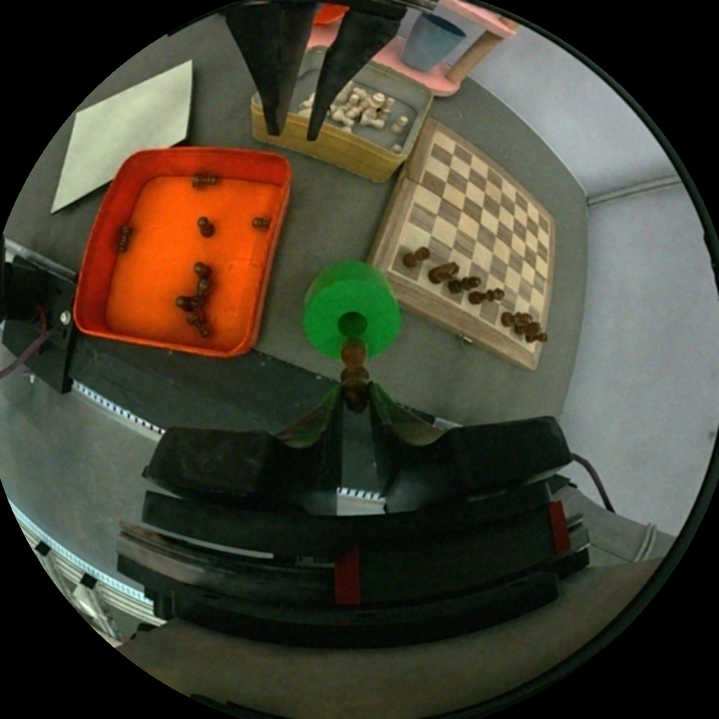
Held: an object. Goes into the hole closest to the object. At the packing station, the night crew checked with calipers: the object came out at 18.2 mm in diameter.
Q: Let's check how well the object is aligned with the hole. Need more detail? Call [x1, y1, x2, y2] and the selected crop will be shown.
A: [250, 290, 410, 450]
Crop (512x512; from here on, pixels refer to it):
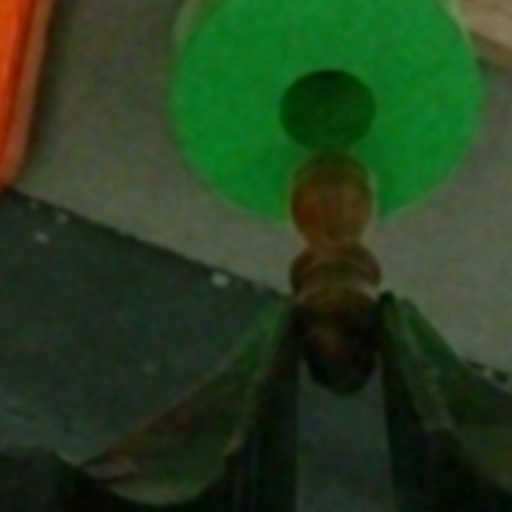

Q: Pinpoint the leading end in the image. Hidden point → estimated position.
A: [331, 185]

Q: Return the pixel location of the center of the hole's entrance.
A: [327, 111]

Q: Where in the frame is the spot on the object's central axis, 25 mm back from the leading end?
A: [335, 260]

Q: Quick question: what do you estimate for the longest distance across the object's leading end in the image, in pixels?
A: 86

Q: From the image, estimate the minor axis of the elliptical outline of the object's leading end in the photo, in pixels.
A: 70

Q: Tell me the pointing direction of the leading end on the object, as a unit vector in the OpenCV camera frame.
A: [-0.04, -0.60, 0.80]

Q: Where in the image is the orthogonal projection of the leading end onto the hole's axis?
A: [330, 152]

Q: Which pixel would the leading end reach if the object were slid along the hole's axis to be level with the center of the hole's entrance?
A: [328, 143]

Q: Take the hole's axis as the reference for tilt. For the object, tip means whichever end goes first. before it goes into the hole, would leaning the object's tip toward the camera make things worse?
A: no

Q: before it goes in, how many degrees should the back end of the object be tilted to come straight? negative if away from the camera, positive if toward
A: -4°

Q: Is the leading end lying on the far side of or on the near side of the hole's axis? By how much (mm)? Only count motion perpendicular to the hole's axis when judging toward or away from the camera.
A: 8.7 mm to the far side

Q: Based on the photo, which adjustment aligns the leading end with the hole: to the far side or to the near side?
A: near side
